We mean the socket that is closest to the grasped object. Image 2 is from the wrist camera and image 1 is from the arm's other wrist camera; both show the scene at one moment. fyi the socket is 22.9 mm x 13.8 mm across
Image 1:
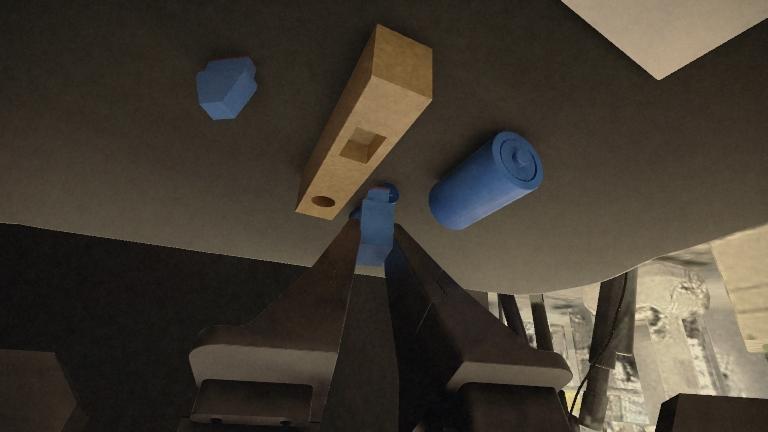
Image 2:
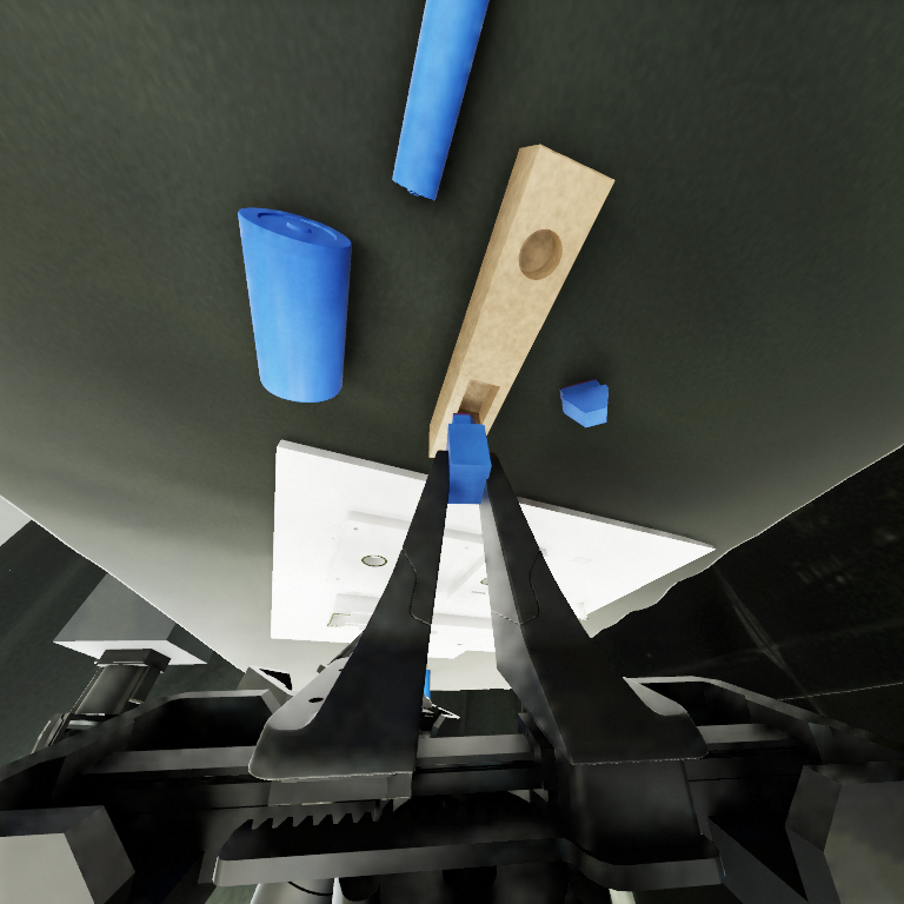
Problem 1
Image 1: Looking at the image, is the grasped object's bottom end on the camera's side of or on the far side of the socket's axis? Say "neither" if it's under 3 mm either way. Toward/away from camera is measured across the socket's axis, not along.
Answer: far side

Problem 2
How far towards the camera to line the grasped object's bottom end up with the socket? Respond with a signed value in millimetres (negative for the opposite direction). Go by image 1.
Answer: 4.0

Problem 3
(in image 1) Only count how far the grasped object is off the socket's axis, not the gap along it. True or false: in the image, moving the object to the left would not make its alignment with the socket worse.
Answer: True

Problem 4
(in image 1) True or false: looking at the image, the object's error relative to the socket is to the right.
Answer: True

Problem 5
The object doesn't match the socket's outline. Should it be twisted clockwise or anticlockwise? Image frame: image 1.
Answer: clockwise

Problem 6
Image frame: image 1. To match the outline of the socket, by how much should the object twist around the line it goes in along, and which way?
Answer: Clockwise, 13.2°.

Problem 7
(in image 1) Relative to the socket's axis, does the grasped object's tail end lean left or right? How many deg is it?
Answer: right, 0.2°

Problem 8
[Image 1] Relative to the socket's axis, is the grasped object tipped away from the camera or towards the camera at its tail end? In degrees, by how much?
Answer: towards, 3.2°

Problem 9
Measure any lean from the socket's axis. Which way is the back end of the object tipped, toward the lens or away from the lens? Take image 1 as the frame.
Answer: Toward the lens

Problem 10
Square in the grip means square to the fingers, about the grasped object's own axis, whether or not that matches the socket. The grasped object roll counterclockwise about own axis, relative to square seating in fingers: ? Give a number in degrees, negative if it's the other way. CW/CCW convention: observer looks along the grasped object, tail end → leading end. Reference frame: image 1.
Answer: 0.0

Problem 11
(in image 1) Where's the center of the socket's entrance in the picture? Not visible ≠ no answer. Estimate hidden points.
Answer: (361, 146)

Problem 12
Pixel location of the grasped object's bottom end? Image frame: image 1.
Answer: (375, 197)

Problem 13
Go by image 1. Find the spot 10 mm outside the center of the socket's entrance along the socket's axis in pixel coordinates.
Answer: (359, 166)

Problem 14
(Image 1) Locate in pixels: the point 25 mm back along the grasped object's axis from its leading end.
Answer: (371, 252)

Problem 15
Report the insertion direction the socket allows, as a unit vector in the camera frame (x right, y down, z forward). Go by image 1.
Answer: [0.06, -0.90, 0.43]

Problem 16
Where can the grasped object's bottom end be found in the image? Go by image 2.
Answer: (461, 430)

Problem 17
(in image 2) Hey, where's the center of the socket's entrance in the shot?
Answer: (476, 404)

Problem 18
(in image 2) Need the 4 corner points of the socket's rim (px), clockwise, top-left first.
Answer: (470, 378), (500, 386), (481, 426), (453, 420)

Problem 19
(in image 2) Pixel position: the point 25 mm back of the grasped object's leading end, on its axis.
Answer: (466, 481)

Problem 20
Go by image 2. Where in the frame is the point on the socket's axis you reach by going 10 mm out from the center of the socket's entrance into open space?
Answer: (478, 418)

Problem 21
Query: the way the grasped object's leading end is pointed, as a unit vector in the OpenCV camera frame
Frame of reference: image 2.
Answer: [-0.04, -0.73, 0.68]

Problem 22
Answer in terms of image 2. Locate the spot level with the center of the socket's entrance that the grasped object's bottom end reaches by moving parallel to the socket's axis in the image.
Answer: (458, 398)

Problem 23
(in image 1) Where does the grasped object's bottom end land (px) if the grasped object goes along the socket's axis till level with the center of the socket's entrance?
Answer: (379, 154)
